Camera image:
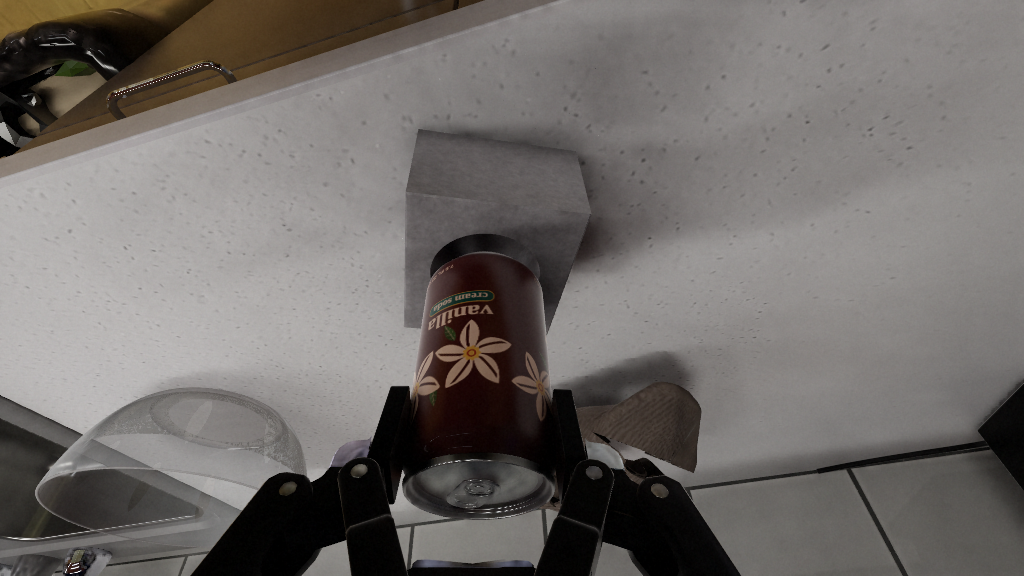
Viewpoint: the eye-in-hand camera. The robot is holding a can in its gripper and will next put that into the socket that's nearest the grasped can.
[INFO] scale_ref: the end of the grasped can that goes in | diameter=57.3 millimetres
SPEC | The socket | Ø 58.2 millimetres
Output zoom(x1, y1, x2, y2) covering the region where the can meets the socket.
zoom(240, 60, 720, 540)
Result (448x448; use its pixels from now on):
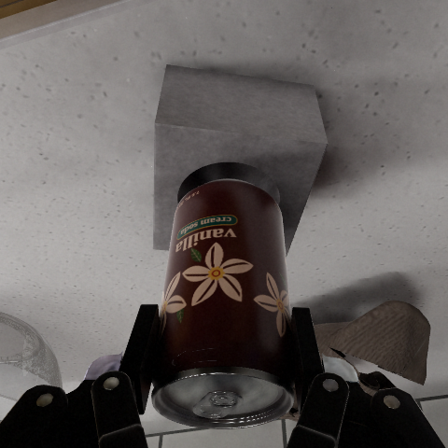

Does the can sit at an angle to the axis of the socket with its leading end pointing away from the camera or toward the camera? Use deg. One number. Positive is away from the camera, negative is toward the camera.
+1

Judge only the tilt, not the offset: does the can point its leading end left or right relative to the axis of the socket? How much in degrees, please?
right, 1°

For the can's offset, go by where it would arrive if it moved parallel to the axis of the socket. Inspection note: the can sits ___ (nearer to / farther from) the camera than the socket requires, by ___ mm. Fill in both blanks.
Nearer to, 4.4 mm

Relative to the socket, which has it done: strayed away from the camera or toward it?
toward
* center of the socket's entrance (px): [228, 201]
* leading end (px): [229, 210]
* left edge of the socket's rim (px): [177, 201]
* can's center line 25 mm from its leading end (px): [227, 244]
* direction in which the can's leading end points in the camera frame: [-0.02, -0.71, 0.70]
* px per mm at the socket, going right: 1.8
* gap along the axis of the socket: 11.2 mm
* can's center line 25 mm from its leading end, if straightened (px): [229, 245]
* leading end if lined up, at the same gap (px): [228, 215]
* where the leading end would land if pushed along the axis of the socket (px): [229, 195]
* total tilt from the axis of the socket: 2°
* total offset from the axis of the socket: 4.4 mm
